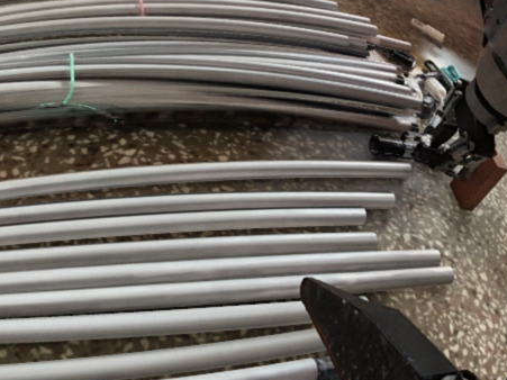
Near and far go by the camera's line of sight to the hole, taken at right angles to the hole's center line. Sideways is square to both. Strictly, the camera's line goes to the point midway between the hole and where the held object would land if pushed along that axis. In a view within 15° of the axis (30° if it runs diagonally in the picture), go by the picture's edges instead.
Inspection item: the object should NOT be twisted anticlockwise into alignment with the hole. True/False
True

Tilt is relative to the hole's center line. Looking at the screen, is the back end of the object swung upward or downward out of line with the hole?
upward

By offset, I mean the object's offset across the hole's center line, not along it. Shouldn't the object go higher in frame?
Yes

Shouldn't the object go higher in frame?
Yes

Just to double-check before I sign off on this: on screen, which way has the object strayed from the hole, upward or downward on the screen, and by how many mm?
Downward, 7.0 mm

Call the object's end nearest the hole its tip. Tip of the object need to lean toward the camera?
No
